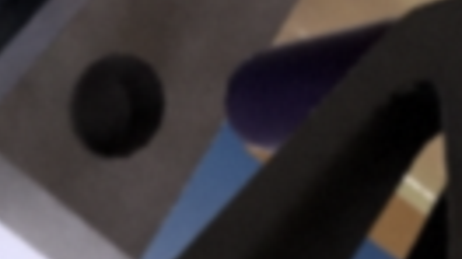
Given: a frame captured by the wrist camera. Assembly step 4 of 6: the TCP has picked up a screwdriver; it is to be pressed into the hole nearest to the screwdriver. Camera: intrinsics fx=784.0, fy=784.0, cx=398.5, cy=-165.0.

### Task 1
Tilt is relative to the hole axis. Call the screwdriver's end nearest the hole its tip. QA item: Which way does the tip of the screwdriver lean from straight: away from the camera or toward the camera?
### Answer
The tip leans 6° toward the camera.
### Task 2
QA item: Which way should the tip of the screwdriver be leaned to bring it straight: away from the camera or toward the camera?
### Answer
The tip should be leaned 6° away from the camera.
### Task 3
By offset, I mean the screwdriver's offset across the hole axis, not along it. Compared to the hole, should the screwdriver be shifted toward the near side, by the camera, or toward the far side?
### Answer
Toward the near side, 2.8 mm.
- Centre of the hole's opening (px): (119, 104)
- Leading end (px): (255, 102)
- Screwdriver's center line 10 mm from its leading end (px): (309, 91)
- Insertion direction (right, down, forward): [-0.70, 0.35, 0.63]
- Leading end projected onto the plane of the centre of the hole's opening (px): (140, 128)
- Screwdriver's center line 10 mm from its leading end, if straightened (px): (302, 91)
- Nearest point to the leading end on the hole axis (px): (231, 73)
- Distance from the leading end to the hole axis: 5.1 mm
